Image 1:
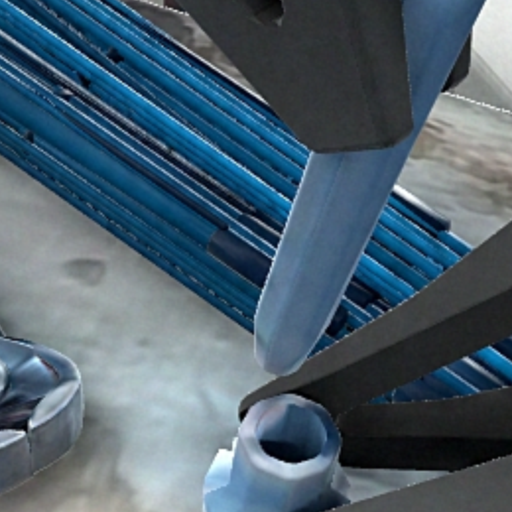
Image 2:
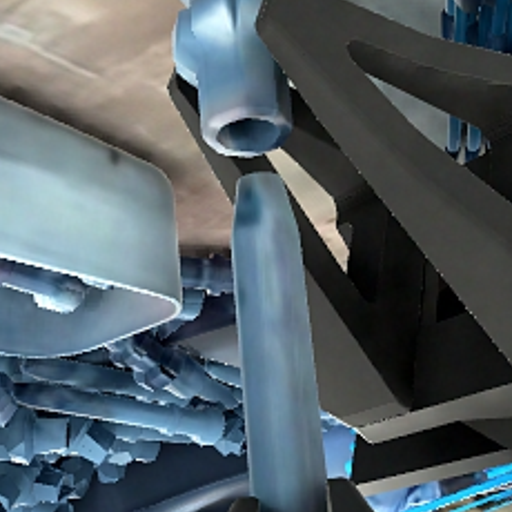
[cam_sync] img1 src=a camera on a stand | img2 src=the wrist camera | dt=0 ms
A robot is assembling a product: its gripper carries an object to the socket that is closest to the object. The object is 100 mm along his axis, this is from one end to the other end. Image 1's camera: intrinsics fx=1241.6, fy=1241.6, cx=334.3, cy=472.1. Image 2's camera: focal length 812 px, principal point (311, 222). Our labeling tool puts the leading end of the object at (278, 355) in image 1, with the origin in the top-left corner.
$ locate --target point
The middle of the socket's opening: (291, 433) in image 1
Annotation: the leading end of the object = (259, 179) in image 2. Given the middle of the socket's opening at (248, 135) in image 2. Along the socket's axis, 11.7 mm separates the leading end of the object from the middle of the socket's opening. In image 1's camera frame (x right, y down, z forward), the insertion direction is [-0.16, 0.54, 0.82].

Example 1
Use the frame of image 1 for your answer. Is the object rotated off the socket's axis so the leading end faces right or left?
left

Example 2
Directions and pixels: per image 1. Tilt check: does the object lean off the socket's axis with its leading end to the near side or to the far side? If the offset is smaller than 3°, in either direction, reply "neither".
far side

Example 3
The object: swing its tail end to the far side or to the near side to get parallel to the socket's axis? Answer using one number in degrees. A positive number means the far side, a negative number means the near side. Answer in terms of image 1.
+5.4

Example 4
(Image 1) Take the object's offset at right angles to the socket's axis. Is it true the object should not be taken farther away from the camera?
Yes

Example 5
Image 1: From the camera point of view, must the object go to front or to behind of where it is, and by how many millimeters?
To front, 4.3 mm

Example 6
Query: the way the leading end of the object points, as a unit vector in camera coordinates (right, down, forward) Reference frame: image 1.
[-0.26, 0.44, 0.86]

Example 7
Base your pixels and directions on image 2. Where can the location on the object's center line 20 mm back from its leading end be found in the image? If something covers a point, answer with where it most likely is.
(272, 308)

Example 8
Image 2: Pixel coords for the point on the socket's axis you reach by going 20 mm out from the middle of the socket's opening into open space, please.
(260, 245)

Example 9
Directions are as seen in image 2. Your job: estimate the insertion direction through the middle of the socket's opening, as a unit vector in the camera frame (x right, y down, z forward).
[-0.12, -0.90, 0.42]

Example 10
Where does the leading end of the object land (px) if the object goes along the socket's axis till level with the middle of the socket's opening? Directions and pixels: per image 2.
(252, 115)

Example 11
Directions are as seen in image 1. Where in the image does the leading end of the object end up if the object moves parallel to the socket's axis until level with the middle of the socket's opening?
(268, 404)

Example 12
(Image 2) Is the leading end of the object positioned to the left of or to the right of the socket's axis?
right

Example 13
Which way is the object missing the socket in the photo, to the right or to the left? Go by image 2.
It's missing it to the right.

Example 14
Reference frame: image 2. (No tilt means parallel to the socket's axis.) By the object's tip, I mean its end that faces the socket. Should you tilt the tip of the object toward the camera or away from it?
away

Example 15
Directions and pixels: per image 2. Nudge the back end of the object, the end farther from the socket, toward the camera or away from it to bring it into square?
Toward the camera
